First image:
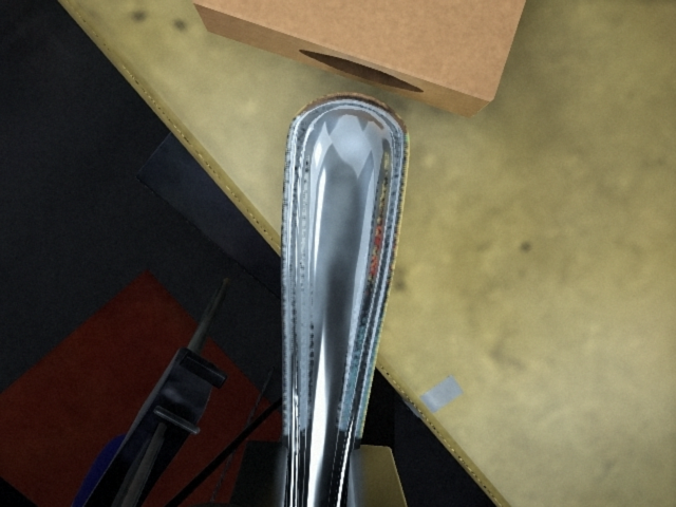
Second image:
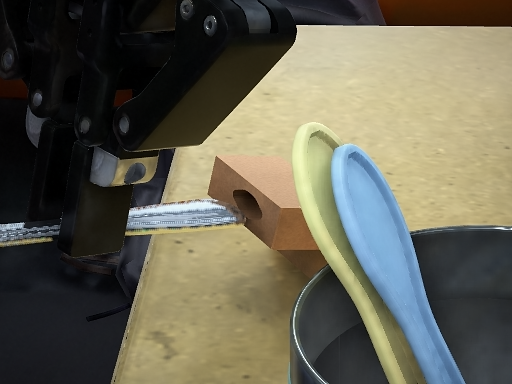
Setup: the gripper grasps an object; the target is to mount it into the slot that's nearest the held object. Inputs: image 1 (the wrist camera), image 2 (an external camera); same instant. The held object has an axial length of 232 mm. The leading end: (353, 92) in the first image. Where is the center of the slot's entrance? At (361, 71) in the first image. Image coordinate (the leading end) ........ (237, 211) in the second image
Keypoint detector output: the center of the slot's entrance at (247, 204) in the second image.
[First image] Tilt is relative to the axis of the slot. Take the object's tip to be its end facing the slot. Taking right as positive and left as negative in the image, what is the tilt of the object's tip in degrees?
-13°
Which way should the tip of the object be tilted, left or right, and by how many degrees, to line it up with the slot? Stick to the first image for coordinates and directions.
Right, 13 degrees
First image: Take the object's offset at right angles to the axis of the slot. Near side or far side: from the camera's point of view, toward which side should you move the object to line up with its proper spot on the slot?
Near side
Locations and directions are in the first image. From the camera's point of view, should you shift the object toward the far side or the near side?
The near side
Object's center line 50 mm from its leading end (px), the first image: (325, 386)
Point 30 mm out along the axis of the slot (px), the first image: (305, 243)
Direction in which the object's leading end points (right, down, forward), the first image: [0.09, -1.00, 0.00]
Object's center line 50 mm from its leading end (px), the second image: (126, 222)
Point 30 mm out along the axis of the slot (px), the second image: (172, 203)
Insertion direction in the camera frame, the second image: [0.85, 0.01, 0.52]
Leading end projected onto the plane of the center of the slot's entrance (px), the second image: (245, 211)
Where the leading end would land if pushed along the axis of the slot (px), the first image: (359, 74)
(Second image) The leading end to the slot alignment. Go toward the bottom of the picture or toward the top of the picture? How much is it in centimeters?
Up, 0.24 cm
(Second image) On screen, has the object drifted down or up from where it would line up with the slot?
Down
